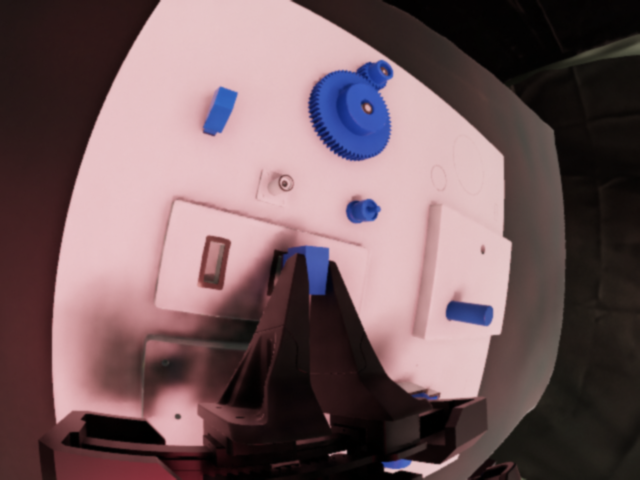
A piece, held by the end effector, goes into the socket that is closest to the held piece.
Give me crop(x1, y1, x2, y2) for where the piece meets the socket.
crop(260, 220, 360, 320)
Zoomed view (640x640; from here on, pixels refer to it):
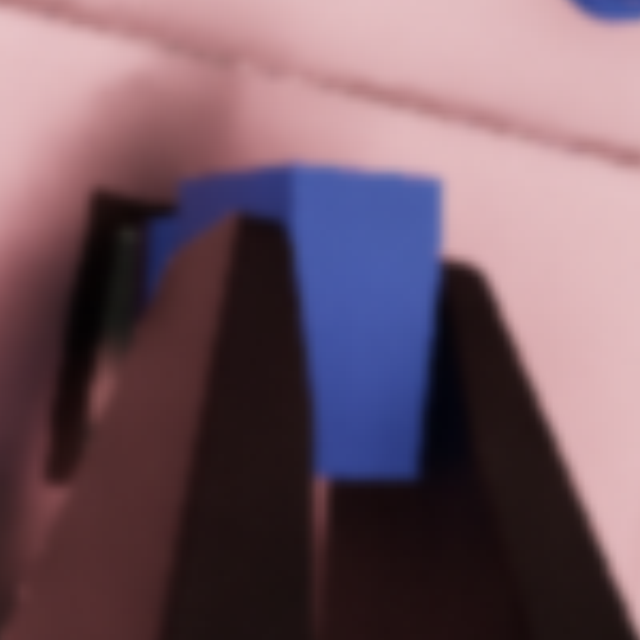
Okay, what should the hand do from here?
Swing the piece's tail end 5.1° down in the image, pivoting on its leading end. Move the piece 2.0 mm down in the image. Then guide it straight in.
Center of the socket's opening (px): [155, 350]
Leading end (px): [177, 329]
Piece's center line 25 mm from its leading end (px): [349, 323]
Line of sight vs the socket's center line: 25.9°
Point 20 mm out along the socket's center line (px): [275, 373]
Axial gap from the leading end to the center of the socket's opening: 3.2 mm
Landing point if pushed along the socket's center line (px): [160, 326]
